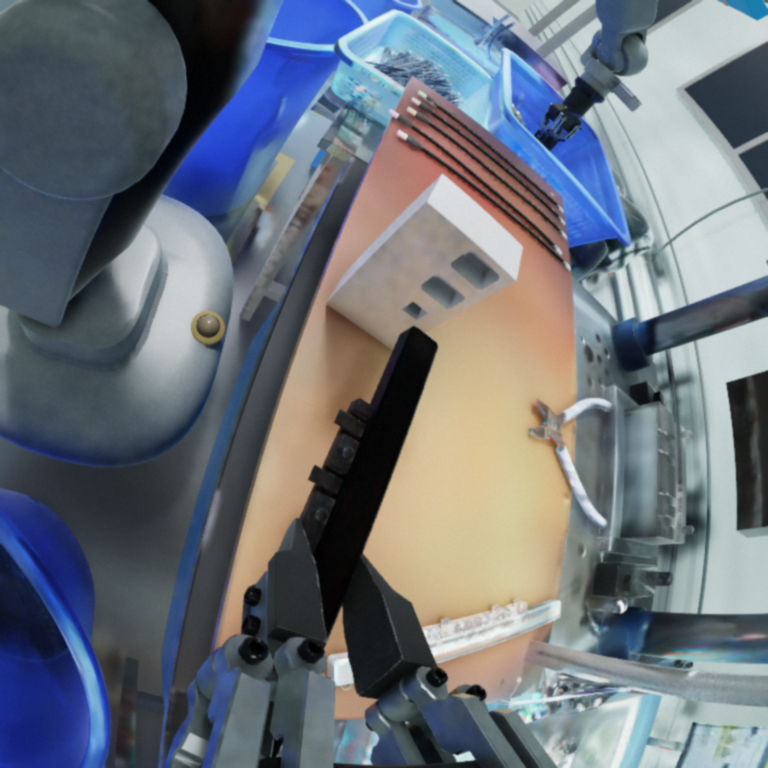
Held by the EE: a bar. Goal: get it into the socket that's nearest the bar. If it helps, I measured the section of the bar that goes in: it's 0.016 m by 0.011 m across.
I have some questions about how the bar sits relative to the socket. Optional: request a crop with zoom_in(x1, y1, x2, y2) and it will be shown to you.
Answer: zoom_in(320, 240, 520, 440)
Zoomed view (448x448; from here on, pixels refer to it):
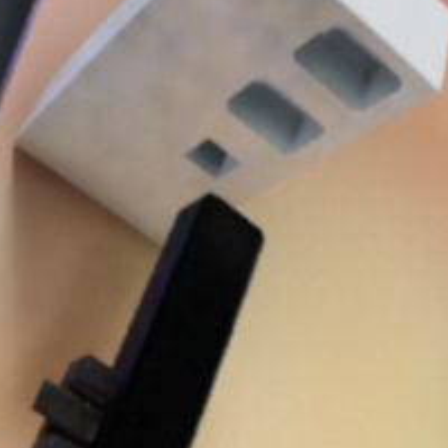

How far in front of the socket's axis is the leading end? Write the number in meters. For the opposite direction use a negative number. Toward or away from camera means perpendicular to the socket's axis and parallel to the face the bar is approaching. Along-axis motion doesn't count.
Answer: -0.0035

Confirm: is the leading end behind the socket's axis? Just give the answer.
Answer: yes

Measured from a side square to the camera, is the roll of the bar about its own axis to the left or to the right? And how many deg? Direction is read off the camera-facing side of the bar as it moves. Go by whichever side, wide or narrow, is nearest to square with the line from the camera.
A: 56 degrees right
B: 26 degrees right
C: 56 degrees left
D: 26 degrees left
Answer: B

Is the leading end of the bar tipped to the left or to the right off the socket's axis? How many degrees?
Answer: 0 degrees

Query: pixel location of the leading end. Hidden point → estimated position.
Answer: (225, 218)

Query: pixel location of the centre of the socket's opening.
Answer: (274, 117)

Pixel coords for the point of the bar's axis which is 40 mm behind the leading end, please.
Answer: (158, 389)

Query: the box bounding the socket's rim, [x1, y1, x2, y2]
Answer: [220, 75, 329, 157]

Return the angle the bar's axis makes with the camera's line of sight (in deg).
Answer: 53 degrees

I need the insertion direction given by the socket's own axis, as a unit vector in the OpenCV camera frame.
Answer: [0.35, -0.82, 0.46]

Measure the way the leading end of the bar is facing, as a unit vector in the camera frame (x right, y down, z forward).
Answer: [0.34, -0.81, 0.48]

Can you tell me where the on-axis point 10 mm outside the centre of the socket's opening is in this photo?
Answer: (262, 150)

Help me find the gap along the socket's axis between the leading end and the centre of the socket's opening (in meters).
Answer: 0.0270 m

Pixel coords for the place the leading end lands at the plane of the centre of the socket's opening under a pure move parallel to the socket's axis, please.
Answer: (261, 124)

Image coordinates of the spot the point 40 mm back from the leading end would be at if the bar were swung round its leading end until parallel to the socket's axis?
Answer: (156, 390)
